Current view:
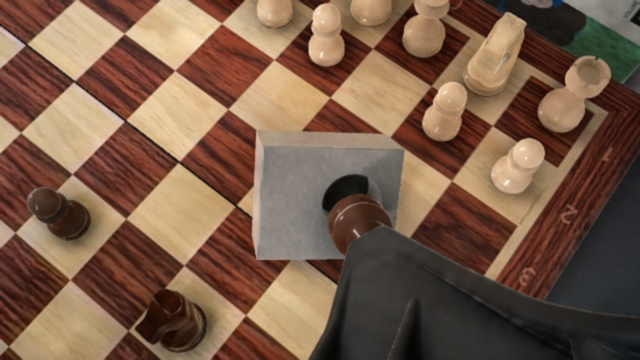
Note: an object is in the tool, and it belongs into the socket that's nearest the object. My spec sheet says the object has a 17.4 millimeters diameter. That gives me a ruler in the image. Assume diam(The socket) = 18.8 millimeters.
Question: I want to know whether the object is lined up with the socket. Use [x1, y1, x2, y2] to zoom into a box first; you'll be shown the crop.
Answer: [270, 150, 400, 280]
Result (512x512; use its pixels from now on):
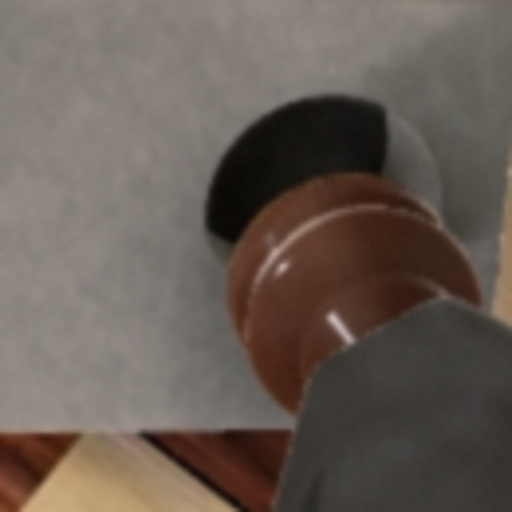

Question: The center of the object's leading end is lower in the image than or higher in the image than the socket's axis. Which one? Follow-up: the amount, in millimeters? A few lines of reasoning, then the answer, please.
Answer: Leading end at [338, 279], socket at [324, 210]
Gap along the axis ≈ 10.5 mm
Pushed straight in, it lands at [305, 229]
Its miss has a component of 17.5 px toward the bottom of the picture
Scale that way ≈ 12.04 px/mm
Offset = 17.5 / 12.04 = 1.5 mm
So: 1.5 mm lower

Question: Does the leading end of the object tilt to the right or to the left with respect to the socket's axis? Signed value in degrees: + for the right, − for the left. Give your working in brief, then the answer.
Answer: Leading end at [338, 279]
10 mm back along its center line: [379, 344]
If it were straight, that would be at [372, 332]
The difference has a component of 7.0 px to the right
At about 13.94 px/mm, that's 7.0 / 13.94 = 0.5 mm
Its back end leans asin(0.5 / 10) = 3° that way, so its leading end points to the left
So: -3
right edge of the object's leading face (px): [449, 268]
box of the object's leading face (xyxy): [224, 172, 449, 381]
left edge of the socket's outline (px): [205, 218]
